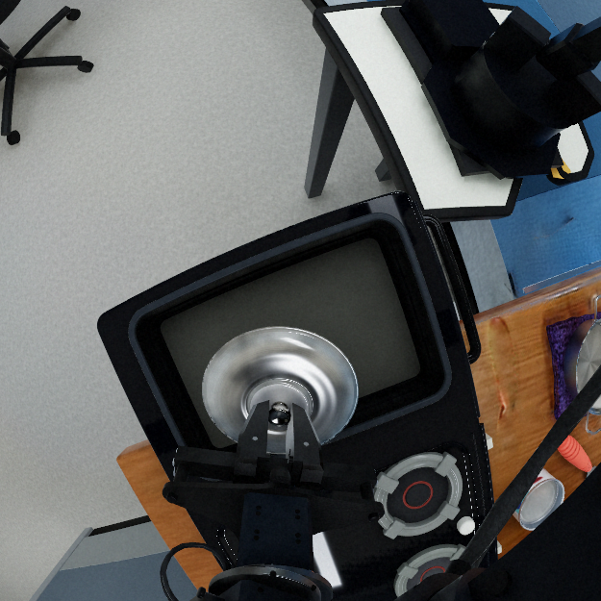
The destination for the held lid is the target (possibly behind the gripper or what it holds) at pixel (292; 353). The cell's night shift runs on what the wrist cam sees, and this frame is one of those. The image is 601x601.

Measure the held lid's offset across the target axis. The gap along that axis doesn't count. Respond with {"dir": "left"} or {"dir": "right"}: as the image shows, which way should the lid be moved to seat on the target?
{"dir": "right"}

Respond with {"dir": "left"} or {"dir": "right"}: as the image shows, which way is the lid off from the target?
{"dir": "left"}

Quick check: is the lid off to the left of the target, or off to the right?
It's off to the left.

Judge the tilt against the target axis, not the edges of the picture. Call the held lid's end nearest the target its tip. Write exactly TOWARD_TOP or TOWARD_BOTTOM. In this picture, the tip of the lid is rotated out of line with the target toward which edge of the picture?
TOWARD_TOP

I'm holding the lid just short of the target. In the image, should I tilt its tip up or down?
Down

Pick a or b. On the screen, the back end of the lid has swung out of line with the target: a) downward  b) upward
a

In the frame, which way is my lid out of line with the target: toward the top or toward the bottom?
bottom

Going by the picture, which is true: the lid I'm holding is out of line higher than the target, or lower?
lower

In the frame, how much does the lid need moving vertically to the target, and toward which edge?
19 mm, toward the top edge
